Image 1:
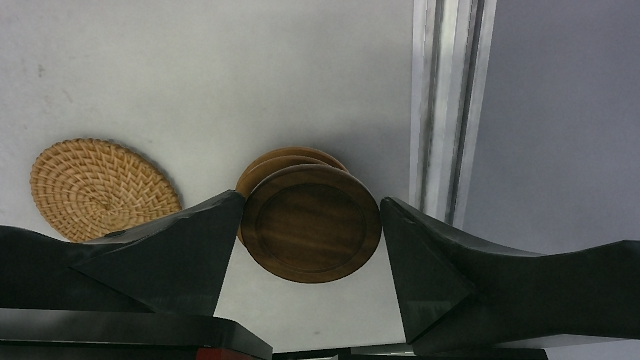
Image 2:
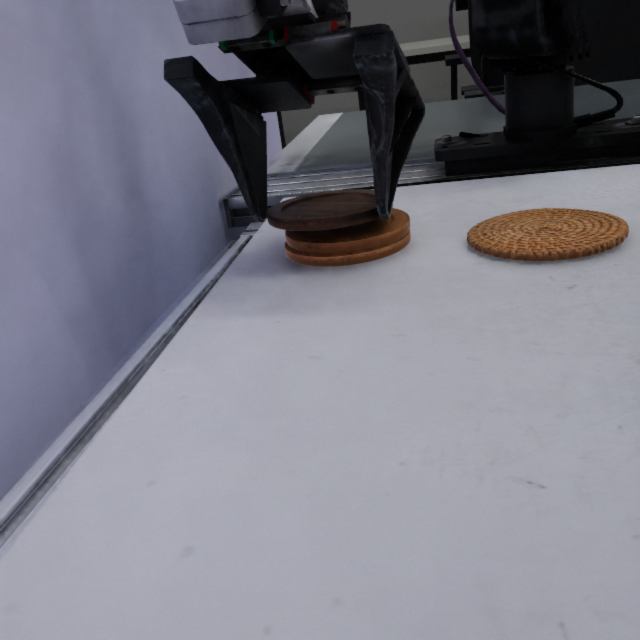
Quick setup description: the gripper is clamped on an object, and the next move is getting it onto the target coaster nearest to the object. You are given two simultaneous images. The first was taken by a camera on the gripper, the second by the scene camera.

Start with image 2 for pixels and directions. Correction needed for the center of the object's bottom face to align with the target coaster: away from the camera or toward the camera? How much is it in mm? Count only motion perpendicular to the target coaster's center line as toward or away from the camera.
Toward, 3 mm
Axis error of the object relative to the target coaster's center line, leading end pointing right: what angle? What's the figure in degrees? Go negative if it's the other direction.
0
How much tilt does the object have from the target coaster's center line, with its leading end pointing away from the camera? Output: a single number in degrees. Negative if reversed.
-1
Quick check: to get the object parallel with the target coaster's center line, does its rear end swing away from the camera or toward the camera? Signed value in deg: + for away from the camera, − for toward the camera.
-1
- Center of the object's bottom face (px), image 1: (311, 226)
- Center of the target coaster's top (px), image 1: (295, 220)
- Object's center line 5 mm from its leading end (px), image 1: (311, 230)
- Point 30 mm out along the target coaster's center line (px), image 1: (291, 248)
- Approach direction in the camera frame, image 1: [0.00, -0.41, 0.91]
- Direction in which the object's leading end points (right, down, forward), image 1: [0.00, -0.43, 0.90]
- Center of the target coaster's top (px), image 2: (346, 223)
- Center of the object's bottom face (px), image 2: (330, 213)
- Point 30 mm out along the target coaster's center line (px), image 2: (341, 182)
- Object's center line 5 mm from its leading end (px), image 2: (329, 207)
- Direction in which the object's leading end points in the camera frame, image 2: [0.12, 0.92, 0.37]
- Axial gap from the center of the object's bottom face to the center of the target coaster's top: 8 mm
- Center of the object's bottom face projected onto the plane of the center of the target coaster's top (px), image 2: (331, 224)
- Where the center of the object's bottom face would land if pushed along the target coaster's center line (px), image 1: (311, 219)
